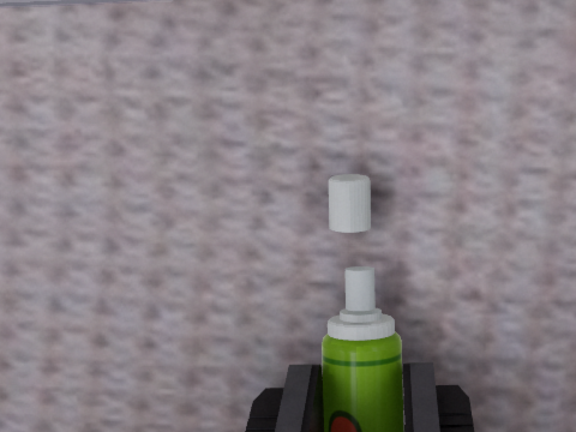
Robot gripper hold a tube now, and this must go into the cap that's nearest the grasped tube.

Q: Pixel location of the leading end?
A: [359, 268]
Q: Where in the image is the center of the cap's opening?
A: [350, 227]
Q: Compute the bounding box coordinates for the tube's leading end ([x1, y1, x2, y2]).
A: [345, 266, 374, 270]
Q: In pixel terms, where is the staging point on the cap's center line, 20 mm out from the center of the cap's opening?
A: [351, 313]
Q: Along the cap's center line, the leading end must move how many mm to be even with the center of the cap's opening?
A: 8.1 mm
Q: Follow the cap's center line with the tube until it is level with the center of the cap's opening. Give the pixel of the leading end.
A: [359, 232]
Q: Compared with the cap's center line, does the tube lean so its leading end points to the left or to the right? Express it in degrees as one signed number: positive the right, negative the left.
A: -1
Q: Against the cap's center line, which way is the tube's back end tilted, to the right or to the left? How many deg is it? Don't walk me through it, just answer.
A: 1° right
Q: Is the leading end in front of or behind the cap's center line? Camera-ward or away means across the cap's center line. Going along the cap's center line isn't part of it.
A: In front
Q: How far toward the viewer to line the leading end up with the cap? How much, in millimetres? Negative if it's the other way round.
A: -4.8
